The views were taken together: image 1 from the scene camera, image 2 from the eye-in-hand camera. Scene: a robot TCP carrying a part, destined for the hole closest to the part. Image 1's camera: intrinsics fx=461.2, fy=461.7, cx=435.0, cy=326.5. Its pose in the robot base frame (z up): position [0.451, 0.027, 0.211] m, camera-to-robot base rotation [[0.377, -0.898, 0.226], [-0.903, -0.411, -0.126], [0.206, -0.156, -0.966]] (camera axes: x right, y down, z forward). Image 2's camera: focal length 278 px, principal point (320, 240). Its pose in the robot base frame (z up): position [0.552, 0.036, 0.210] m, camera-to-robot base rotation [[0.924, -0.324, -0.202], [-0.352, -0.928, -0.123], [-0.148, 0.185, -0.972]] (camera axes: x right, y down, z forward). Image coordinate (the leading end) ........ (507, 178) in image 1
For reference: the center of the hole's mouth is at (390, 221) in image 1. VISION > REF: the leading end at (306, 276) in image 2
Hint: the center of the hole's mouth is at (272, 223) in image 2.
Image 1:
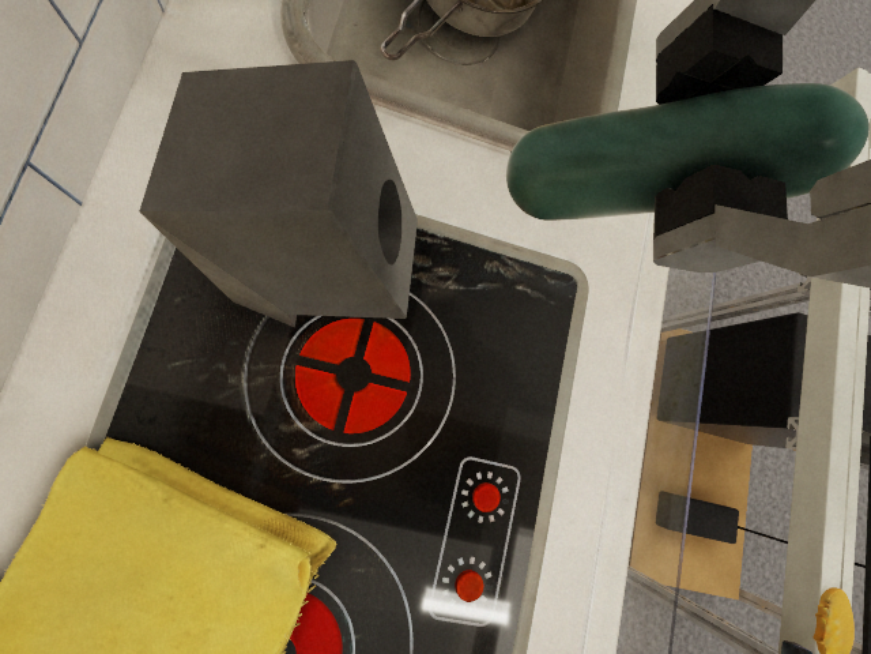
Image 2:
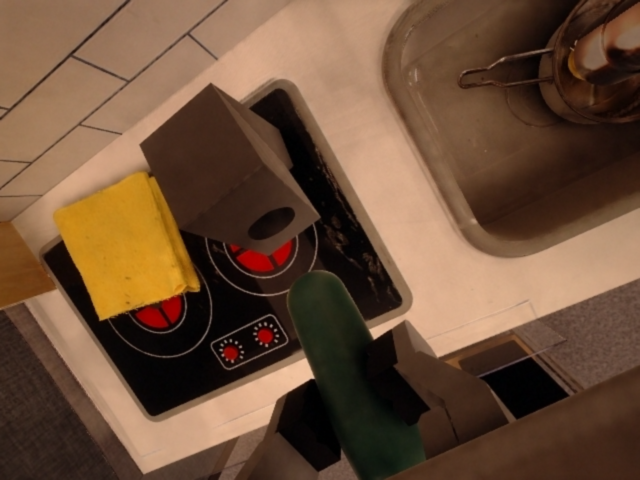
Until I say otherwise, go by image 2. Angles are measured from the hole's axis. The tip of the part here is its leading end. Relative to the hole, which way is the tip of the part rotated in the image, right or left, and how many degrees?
Right, 6 degrees

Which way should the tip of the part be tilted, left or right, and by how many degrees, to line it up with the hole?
Left, 6 degrees

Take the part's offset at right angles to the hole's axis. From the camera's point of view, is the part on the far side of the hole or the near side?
The near side

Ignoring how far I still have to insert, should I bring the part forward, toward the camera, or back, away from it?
I should bring it back.

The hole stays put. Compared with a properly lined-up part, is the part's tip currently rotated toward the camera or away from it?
The tip is rotated 13° away from the camera.

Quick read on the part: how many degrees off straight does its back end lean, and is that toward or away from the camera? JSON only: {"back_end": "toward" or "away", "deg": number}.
{"back_end": "toward", "deg": 13}
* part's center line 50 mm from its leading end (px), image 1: (733, 150)
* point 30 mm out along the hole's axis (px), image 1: (490, 221)
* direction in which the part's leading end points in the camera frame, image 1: [-0.91, -0.01, 0.41]
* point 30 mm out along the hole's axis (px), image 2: (303, 274)
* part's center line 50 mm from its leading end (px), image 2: (368, 409)
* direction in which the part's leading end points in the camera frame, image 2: [-0.41, -0.75, 0.52]
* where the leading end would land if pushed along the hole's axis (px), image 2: (266, 210)
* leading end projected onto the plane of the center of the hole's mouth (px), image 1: (379, 180)

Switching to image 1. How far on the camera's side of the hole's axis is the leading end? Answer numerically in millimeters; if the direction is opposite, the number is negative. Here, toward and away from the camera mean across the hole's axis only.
9.6
